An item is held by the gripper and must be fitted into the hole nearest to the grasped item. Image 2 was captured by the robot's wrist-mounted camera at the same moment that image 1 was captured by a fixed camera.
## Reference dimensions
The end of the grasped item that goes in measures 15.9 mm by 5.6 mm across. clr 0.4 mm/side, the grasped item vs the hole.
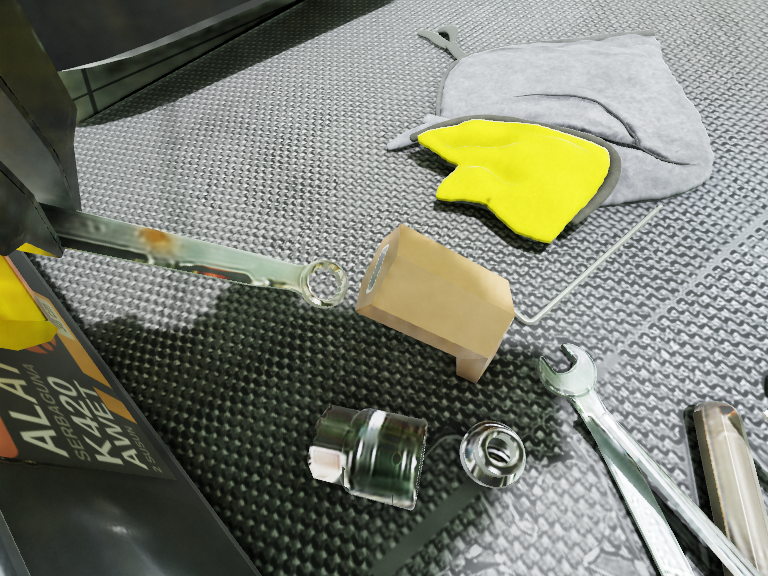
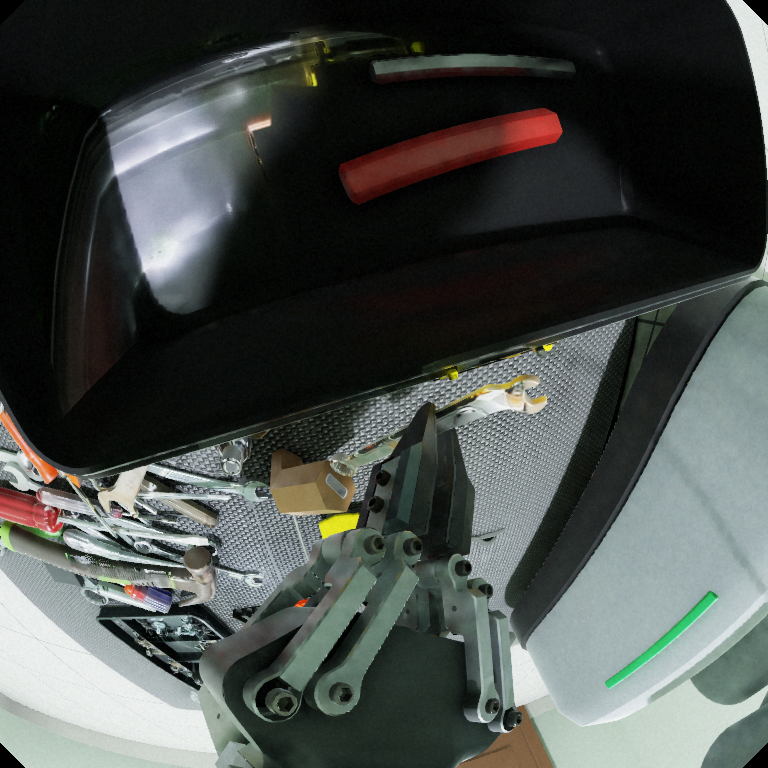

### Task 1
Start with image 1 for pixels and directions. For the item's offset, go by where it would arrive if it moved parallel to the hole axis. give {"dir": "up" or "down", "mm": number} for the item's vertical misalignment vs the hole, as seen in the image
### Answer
{"dir": "down", "mm": 10.9}
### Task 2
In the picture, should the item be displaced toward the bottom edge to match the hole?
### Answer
No
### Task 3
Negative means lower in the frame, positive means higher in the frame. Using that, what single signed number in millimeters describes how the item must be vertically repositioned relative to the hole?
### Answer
+10.9 mm
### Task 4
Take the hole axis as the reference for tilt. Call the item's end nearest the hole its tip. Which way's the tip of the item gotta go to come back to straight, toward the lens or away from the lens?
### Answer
Toward
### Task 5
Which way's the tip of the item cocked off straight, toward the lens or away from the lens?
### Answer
Away
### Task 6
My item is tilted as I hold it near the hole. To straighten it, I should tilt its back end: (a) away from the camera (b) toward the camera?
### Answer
a
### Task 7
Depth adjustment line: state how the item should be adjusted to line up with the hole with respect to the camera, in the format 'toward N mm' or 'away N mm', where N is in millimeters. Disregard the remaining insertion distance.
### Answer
toward 1.5 mm
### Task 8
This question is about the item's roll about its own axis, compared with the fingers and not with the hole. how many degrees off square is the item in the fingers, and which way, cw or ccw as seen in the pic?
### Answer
4.7° cw
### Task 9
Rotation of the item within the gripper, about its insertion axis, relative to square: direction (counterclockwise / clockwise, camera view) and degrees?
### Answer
clockwise, 4.7°
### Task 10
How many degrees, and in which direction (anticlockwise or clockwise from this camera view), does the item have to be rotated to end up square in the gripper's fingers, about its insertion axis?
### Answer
4.7°, anticlockwise
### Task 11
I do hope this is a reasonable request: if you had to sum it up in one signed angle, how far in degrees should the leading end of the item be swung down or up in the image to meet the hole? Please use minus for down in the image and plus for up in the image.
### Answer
-9.9°
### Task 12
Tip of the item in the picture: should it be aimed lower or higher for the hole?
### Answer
lower
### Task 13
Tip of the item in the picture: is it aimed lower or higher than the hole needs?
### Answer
higher
